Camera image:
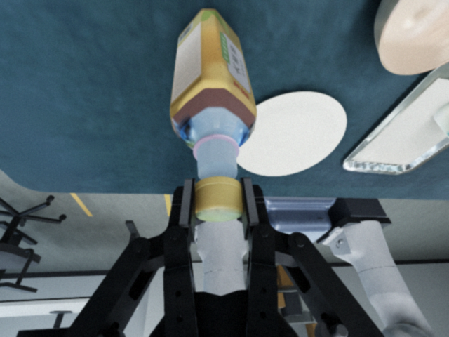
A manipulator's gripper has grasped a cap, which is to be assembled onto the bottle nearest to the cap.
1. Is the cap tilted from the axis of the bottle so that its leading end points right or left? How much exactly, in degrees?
right, 1 degree

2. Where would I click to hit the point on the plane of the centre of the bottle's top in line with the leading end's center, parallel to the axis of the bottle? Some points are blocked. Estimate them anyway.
(217, 181)

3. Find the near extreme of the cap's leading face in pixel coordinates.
(217, 175)

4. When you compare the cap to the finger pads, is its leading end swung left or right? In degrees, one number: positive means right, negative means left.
-1

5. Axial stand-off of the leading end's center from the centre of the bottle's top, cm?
0.42 cm

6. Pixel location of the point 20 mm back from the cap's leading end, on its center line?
(218, 214)

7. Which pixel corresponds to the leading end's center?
(217, 186)

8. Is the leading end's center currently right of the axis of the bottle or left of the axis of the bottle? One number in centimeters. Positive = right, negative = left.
-0.03

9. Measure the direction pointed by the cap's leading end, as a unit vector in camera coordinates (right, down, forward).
[-0.05, -0.87, 0.50]

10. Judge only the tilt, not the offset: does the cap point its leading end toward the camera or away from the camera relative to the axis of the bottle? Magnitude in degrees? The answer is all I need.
toward, 8 degrees

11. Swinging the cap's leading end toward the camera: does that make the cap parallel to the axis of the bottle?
no

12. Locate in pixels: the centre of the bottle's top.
(217, 174)

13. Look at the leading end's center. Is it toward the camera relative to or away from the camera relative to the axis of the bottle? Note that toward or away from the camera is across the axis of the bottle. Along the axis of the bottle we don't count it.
away

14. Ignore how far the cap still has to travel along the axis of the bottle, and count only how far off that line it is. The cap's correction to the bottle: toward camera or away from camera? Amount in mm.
Toward camera, 9.2 mm.
